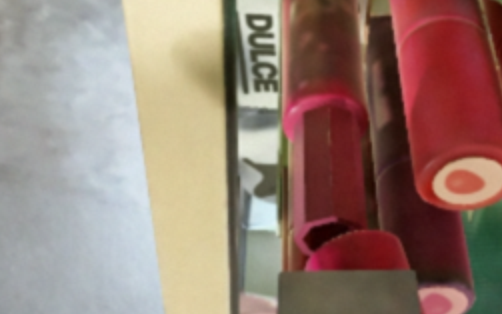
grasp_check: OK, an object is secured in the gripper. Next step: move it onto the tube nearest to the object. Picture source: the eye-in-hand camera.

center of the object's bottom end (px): (353, 257)
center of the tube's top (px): (331, 239)
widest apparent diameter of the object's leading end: 100 px
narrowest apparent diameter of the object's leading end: 51 px
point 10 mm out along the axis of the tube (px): (333, 289)
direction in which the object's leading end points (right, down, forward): [-0.27, -0.73, 0.63]
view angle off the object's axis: 59°
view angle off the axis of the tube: 55°
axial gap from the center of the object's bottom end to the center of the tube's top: 4.6 mm
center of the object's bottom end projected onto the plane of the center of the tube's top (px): (351, 235)

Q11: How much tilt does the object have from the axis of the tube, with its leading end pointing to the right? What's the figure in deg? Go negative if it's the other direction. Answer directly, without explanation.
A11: -11

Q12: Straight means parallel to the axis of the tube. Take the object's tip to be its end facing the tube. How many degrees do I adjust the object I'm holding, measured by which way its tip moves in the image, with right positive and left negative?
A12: 11°

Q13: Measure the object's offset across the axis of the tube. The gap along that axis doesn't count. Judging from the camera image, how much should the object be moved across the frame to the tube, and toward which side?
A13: 3.6 mm toward the left
